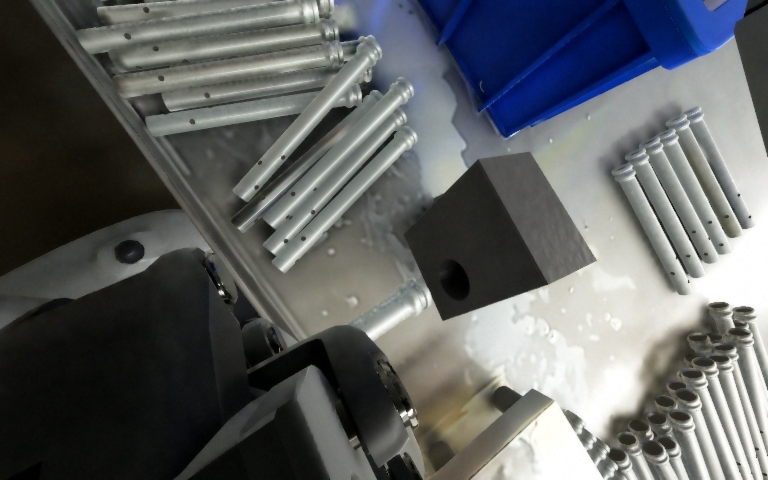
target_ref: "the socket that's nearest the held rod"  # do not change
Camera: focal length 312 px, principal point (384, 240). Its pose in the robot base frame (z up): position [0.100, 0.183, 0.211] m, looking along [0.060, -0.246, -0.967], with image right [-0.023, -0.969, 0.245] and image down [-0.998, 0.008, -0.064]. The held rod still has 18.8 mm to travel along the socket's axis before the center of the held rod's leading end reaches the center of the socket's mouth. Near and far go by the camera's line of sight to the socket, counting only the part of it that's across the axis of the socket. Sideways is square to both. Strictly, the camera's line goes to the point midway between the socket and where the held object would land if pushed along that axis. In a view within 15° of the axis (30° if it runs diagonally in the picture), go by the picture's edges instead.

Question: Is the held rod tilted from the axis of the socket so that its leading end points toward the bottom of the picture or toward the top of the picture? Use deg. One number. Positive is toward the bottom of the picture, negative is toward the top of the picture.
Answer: -11.0
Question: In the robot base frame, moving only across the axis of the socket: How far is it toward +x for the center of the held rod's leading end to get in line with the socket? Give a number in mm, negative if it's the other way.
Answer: -0.4
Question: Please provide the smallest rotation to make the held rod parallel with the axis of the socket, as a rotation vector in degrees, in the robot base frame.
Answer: [0, 3, -11]
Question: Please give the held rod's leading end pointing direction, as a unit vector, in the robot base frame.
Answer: [0.42, -0.88, -0.23]
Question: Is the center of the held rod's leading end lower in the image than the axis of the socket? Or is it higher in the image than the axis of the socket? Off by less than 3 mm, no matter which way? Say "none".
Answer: none
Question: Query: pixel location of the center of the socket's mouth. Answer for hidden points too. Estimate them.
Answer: (453, 280)
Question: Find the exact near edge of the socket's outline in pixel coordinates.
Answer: (466, 274)
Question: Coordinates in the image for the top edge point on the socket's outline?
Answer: (445, 259)
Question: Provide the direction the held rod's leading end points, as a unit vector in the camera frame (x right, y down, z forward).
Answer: [0.79, -0.41, 0.46]
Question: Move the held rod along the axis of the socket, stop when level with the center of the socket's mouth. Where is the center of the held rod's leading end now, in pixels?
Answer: (453, 279)
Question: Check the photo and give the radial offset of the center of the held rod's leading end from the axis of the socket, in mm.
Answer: 0.4 mm
